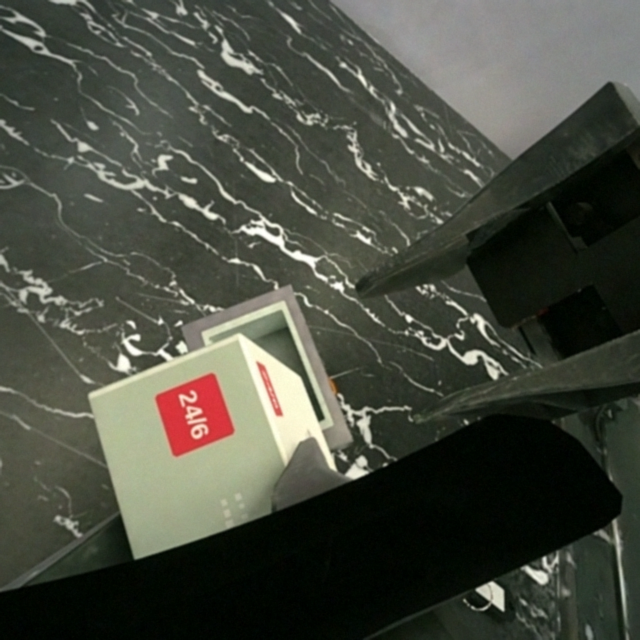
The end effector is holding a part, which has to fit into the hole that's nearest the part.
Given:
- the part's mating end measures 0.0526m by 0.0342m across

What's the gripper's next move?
Tilt the part's tail end 6° up in the image, pivoting on its leading end. Move the part 1.03 cm left and 3.13 cm up in the image. Then slide it straight in.
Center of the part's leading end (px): [285, 448]
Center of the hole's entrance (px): [265, 377]
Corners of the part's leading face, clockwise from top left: [227, 404], [300, 375], [346, 493], [269, 525]
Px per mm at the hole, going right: 2.2
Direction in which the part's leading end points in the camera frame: [0.07, 0.20, 0.98]

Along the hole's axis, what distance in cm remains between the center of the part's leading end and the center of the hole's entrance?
Unclear from nearly end-on: probably 0.00 to 0.90 cm. A look from the side would help.
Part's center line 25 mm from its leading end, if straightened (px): [276, 445]
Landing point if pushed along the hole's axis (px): [286, 448]
